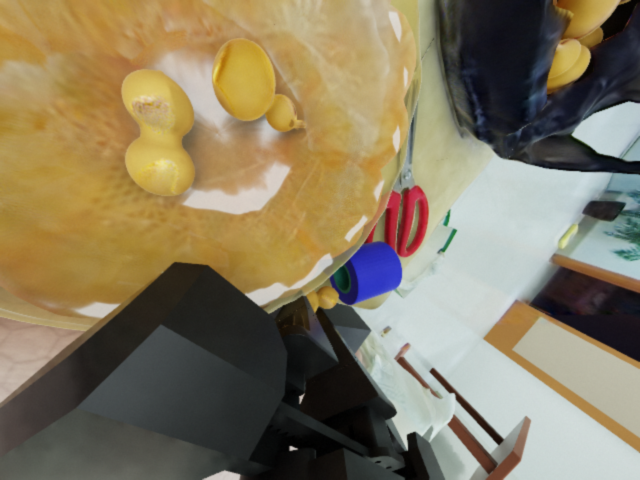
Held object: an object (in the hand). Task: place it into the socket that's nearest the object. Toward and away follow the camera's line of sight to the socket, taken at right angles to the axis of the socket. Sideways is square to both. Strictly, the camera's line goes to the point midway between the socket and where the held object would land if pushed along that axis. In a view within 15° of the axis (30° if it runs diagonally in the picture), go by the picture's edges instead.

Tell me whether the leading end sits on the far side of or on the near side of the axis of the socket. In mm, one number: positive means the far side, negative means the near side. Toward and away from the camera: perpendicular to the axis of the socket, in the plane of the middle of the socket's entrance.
-4.5
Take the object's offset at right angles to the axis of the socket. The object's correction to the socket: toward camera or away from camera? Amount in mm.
Away from camera, 4.5 mm.
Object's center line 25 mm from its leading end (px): (310, 300)
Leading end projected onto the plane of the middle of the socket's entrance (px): (348, 291)
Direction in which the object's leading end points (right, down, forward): [0.98, -0.14, 0.15]
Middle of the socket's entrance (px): (341, 276)
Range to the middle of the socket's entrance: 17.9 cm
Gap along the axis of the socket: 10.2 mm
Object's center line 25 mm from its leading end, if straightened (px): (312, 303)
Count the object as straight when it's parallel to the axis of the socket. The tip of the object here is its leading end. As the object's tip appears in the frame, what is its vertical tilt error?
Tip tilted down
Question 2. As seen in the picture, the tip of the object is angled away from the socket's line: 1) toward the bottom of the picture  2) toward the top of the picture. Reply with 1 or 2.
1
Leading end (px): (338, 294)
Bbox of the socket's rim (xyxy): [334, 263, 349, 290]
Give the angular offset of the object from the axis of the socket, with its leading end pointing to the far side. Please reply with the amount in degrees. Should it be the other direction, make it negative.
-15
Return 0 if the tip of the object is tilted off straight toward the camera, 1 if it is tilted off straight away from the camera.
0
